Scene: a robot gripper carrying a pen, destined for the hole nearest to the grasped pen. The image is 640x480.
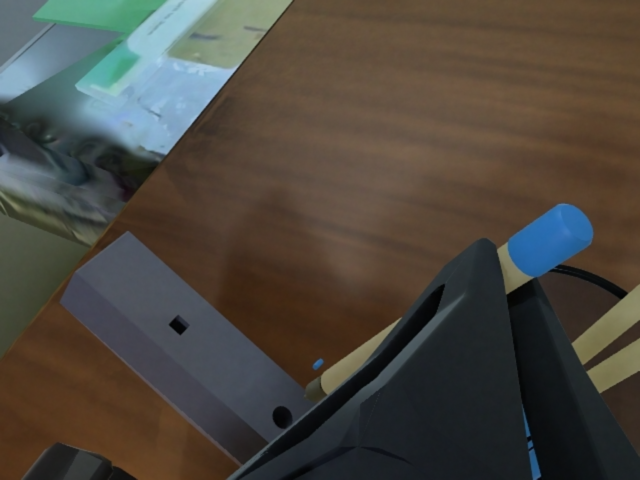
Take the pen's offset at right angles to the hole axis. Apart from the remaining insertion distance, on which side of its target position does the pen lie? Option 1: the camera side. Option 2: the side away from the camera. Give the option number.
1

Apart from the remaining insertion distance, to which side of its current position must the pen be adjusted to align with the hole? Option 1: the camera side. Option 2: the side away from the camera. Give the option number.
2

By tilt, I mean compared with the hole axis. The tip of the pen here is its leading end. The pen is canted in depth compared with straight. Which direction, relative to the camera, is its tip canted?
Away from the camera

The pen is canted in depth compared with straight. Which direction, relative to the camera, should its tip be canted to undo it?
Toward the camera
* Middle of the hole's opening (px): (282, 417)
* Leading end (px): (304, 398)
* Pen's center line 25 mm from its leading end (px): (340, 374)
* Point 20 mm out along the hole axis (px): (309, 400)
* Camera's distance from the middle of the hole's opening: 23.5 cm
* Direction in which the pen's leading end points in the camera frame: [-0.45, 0.49, 0.75]
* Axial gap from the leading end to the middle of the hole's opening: 30.4 mm
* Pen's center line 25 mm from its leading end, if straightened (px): (346, 371)
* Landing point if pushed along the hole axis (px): (263, 425)
